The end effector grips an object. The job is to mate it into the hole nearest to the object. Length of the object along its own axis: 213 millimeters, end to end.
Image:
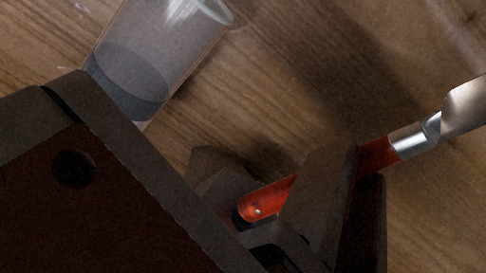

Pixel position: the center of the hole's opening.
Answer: (243, 219)
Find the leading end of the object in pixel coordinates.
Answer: (242, 211)
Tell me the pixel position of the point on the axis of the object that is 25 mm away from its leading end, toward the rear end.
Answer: (277, 196)
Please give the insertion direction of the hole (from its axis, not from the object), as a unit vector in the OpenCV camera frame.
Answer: [-0.61, 0.41, 0.68]
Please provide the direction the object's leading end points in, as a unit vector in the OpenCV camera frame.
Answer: [-0.70, 0.43, 0.57]
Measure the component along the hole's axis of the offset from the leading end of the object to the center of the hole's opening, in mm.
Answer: 2
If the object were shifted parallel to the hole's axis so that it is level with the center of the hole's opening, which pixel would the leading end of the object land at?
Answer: (240, 212)
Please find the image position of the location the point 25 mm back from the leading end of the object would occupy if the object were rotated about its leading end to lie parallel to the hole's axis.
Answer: (273, 198)
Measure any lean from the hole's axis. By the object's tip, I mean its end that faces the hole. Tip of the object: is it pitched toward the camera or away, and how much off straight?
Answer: Toward, 8.3°
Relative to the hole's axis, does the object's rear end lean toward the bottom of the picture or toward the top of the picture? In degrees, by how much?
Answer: 0.6° up
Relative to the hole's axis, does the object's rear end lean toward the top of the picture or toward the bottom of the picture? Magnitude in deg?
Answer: 0.6° up
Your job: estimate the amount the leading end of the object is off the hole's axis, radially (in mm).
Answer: 4
